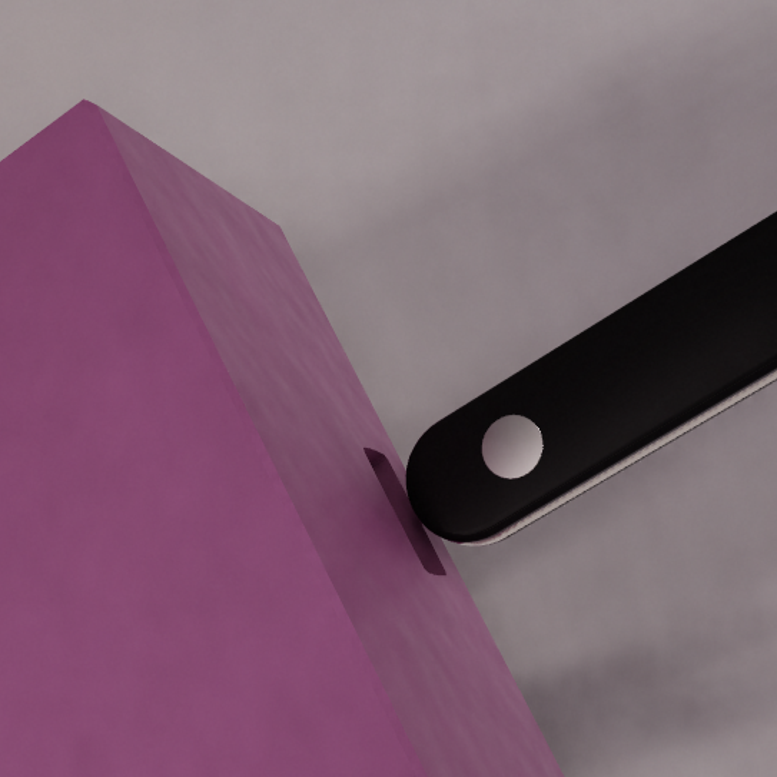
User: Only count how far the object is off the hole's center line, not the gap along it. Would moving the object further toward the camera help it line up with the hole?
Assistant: Yes

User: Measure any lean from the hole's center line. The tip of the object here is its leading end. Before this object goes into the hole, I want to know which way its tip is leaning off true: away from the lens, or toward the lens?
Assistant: Away from the lens

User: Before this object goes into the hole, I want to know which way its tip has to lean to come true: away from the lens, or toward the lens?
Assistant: Toward the lens

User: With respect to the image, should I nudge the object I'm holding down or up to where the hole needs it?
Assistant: up

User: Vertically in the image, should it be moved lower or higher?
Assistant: Higher
